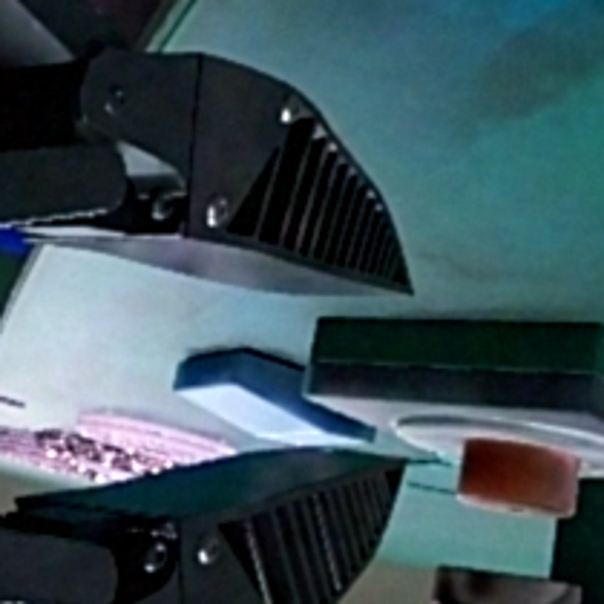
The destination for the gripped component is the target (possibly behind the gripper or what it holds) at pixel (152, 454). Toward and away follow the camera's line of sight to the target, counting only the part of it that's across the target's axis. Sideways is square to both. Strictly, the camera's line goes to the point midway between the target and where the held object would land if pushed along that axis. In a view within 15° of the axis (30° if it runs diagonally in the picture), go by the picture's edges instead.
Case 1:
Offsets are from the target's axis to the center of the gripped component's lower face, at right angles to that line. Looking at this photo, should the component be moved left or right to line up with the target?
It should be moved left.
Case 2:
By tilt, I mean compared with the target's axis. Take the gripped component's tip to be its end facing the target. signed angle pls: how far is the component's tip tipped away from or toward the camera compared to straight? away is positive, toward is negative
-4.1°
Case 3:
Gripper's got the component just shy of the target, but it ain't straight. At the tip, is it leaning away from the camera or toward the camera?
Toward
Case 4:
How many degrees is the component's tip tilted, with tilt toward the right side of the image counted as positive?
2.8°
